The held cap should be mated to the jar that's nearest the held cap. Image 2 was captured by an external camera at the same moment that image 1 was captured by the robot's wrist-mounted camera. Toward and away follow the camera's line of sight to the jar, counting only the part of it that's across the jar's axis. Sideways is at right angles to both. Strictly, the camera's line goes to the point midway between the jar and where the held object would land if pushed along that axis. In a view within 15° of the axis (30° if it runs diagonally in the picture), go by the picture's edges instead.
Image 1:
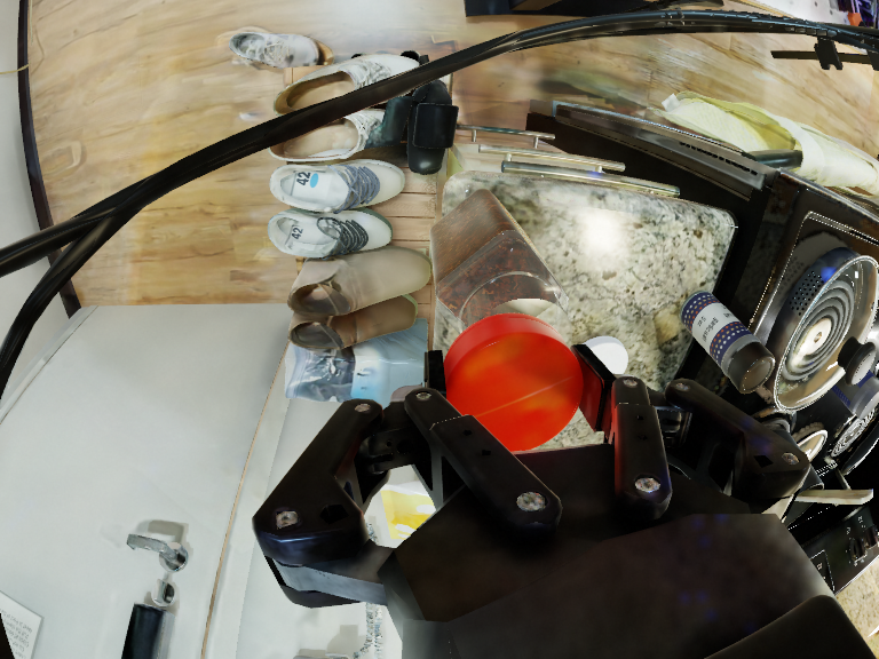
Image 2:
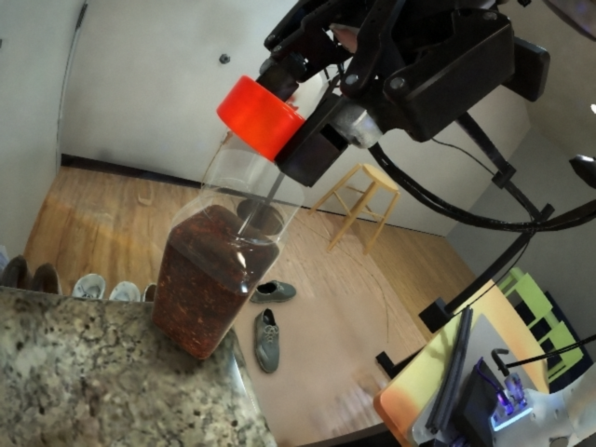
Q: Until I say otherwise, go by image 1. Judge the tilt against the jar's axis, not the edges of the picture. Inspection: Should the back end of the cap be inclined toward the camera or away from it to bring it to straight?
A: The back end should be inclined 13° away from the camera.
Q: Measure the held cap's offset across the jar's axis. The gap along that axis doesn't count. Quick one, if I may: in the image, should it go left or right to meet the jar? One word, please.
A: right
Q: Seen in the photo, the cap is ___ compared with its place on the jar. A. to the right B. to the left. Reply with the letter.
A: B
